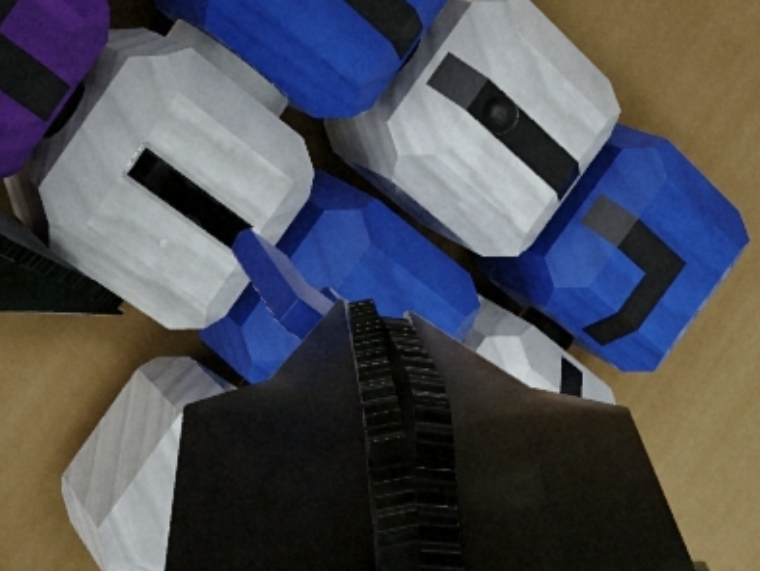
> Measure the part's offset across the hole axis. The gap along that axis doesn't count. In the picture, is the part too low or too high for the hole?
It's too low in the picture.

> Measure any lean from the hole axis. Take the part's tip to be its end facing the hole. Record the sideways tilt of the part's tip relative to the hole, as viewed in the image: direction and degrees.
Right, 8°

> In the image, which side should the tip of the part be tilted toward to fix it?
Left

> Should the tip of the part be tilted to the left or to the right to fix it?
The tip should be tilted to the left.

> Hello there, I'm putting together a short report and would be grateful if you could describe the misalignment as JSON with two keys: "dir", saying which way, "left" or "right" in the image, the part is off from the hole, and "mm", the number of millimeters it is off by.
{"dir": "right", "mm": 1.0}

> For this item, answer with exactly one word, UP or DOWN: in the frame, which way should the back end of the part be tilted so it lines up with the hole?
UP
